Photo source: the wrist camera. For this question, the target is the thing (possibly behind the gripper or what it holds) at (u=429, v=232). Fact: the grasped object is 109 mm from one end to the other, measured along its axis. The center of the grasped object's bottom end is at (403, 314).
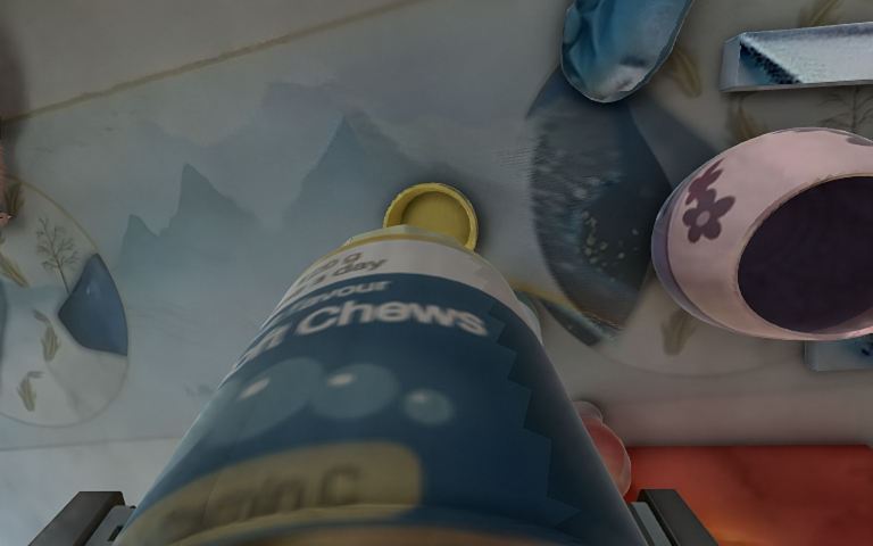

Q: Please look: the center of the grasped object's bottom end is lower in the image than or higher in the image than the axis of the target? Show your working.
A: Leading end at (403, 314), target at (429, 232)
Gap along the axis ≈ 151.3 mm
Pushed straight in, it lands at (463, 228)
Its miss has a component of 4.8 px toward the top of the picture
Scale that way ≈ 1.57 px/mm
Offset = 4.8 / 1.57 = 3.1 mm
So: higher

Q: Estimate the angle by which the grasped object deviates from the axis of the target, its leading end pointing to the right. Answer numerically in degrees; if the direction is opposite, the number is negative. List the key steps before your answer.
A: Leading end at (403, 314)
50 mm back along its center line: (398, 440)
If it were straight, that would be at (333, 412)
The difference has a component of 60.8 px to the right
At about 5.32 px/mm, that's 60.8 / 5.32 = 11.4 mm
Its rear end leans asin(11.4 / 50) = 13° that way, so its leading end points to the left
So: -13

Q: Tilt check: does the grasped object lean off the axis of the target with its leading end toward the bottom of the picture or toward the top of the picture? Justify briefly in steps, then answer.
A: Leading end at (403, 314)
50 mm back along its center line: (398, 440)
If it were straight, that would be at (333, 412)
The difference has a component of 26.8 px toward the bottom of the picture
At about 4.81 px/mm, that's 26.8 / 4.81 = 5.6 mm
Its rear end leans asin(5.6 / 50) = 6° that way, so its leading end points toward the top of the picture
So: up
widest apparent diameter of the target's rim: 89 px
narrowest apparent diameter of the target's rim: 84 px
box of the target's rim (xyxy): [387, 187, 472, 274]
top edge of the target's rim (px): (428, 187)
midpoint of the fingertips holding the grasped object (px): (392, 535)
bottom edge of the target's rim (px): (429, 274)
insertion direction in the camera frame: [0.17, -0.26, 0.95]
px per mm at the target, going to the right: 1.5
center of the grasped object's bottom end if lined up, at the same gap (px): (332, 319)
